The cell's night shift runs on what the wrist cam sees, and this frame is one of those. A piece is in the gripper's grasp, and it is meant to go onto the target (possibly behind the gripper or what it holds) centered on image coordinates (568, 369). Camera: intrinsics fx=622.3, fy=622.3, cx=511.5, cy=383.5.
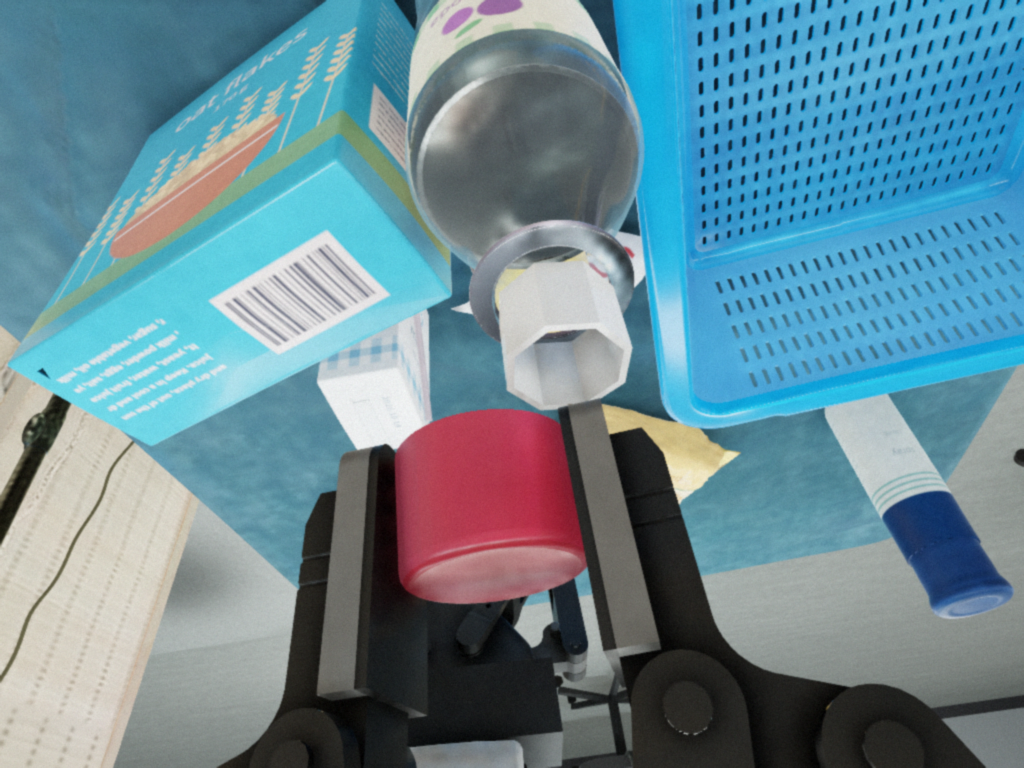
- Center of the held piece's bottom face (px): (483, 455)
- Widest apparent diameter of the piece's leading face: 176 px
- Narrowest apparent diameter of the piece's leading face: 81 px
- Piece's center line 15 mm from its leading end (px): (494, 540)
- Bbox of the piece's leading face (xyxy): [394, 408, 569, 492]
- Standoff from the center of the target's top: 15.5 mm
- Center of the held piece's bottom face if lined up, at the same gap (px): (582, 436)
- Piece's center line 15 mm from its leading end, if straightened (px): (489, 535)
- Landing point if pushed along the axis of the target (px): (478, 387)

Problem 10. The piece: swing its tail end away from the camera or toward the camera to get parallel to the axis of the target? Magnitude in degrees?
Toward, 8°

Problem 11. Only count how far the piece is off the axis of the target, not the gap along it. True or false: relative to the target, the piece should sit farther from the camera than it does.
False

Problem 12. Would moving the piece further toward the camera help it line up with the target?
Yes

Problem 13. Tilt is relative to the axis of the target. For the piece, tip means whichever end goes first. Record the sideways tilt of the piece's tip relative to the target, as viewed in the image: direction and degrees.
Left, 2°

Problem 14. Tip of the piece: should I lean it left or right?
Right.
